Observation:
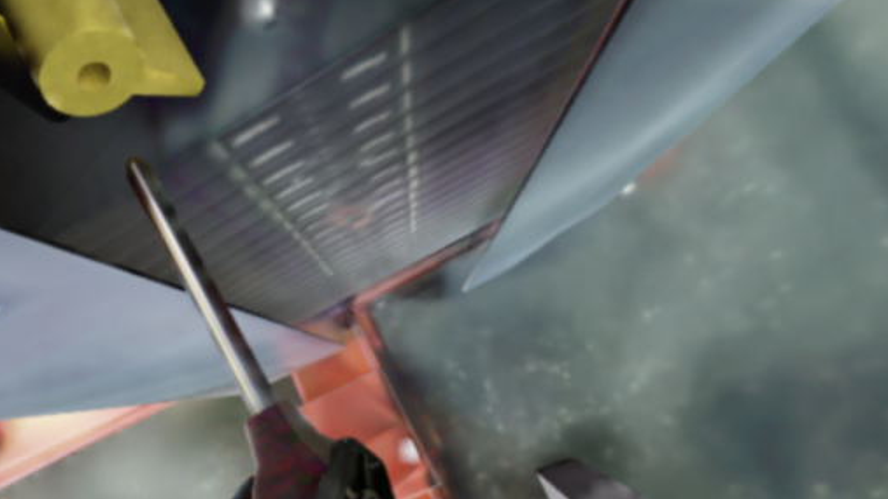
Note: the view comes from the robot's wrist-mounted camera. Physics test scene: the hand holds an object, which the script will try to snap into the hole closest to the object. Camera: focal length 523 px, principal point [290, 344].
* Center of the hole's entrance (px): [94, 76]
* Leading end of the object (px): [133, 161]
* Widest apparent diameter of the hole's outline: 35 px
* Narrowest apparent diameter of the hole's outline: 27 px
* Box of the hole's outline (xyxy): [76, 61, 111, 90]
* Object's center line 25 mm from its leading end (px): [166, 223]
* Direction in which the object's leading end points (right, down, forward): [-0.48, -0.83, 0.28]
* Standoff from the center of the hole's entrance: 31.6 mm
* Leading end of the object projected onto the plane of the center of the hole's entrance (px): [90, 80]
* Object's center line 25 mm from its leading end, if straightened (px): [168, 229]
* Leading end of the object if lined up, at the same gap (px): [136, 157]

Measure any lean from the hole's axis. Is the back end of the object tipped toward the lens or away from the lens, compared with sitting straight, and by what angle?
Toward the lens, 7.3°

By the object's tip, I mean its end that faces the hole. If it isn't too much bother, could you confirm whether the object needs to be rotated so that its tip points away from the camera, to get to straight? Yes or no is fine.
No
